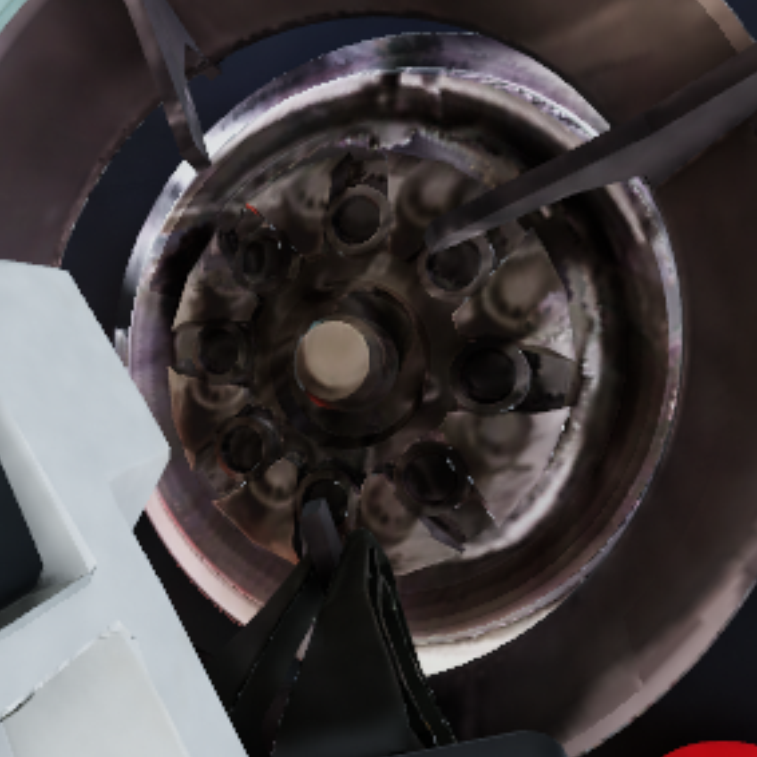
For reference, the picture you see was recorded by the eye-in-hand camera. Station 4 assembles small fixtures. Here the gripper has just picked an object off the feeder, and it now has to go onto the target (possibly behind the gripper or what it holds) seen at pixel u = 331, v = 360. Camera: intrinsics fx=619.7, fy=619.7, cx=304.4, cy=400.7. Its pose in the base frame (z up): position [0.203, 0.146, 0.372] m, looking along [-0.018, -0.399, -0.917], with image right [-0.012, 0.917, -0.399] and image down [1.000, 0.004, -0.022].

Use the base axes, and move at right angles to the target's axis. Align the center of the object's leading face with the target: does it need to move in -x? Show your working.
Move down in the image ≈ 2.5 mm, along [0.97, -0.24, 0.00]
Move away from the camera ≈ -3.0 mm, along [-0.24, -0.97, 0.00]
x: 2.5 × 0.97 + -3.0 × -0.24 = 3.1 mm
Answer: No
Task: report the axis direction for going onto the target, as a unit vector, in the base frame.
[0.00, 0.00, -1.00]
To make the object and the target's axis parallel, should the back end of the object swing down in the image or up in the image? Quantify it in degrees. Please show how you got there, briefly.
Leading end at x=313, y=348
50 mm back along its center line: x=242, y=320
If it were straight, that would be at x=234, y=328
The difference has a component of 9.7 px up in the image
At about 4.14 px/mm, that's 9.7 / 4.14 = 2.3 mm
Its back end leans asin(2.3 / 50) = 3° that way, so its leading end points down in the image
Answer: Down, 3°
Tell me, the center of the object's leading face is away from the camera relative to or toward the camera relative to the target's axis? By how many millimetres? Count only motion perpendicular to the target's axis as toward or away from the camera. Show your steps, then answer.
Leading end at x=313, y=348, target at x=331, y=360
Gap along the axis ≈ 9.7 mm
Pushed straight on, it lands at x=325, y=351
Its miss has a component of 8.3 px away from the camera
Scale that way ≈ 2.8 px/mm
Offset = 8.3 / 2.8 = 3.0 mm
Answer: Away, 3.0 mm
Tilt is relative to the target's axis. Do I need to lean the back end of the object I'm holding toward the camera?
No.
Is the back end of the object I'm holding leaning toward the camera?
Yes.
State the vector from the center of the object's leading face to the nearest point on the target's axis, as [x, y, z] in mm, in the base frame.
[3.1, 2.3, 0.0]
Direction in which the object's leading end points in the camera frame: [0.36, 0.06, 0.93]
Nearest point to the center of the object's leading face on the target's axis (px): x=320, y=358
